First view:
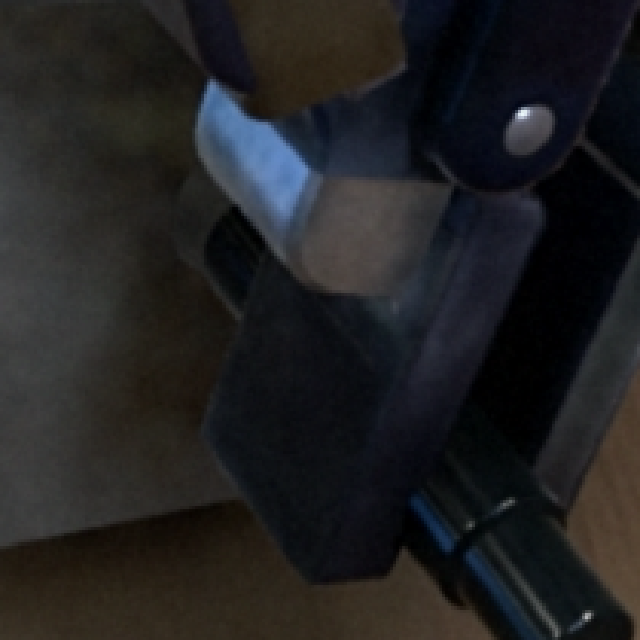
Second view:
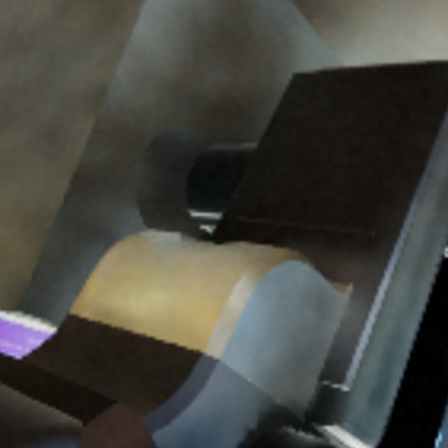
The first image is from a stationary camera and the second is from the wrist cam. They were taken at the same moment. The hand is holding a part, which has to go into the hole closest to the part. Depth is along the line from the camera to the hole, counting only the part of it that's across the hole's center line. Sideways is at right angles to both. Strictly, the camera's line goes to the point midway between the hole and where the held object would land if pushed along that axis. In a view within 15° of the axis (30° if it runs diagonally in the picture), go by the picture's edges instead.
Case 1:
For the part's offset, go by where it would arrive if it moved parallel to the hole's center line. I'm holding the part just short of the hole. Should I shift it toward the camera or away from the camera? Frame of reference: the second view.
I should shift it toward the camera.
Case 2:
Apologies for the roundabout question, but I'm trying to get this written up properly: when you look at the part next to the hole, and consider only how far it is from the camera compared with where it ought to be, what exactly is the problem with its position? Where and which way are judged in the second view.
It's too far from the camera
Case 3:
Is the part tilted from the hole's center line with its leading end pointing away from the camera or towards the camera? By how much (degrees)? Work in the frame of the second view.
1° away
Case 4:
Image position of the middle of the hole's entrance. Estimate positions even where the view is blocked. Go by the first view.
(252, 206)
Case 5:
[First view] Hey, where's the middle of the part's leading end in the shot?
(260, 242)
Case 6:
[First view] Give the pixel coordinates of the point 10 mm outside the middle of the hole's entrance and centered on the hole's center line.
(298, 267)
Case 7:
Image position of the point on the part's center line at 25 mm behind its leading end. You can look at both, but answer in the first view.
(388, 405)
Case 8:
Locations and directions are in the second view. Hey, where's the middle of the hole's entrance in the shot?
(181, 185)
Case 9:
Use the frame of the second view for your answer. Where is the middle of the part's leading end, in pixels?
(215, 188)
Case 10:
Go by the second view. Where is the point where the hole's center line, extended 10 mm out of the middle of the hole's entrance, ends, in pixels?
(236, 188)
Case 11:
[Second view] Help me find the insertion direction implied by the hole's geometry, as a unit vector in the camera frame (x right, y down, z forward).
[-0.81, -0.03, 0.58]
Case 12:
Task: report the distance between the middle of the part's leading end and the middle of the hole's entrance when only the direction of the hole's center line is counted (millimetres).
5.1
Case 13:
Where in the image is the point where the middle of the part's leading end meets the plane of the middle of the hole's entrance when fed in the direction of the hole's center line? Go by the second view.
(189, 187)
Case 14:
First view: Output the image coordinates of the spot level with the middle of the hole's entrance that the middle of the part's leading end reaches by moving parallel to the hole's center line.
(237, 212)
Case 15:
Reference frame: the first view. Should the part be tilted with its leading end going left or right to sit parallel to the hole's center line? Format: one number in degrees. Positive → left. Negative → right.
-1
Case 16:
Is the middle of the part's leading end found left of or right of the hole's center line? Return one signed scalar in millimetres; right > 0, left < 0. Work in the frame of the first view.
-1.4
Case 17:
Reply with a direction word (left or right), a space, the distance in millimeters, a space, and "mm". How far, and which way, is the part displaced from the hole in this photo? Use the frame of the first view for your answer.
left 1.4 mm
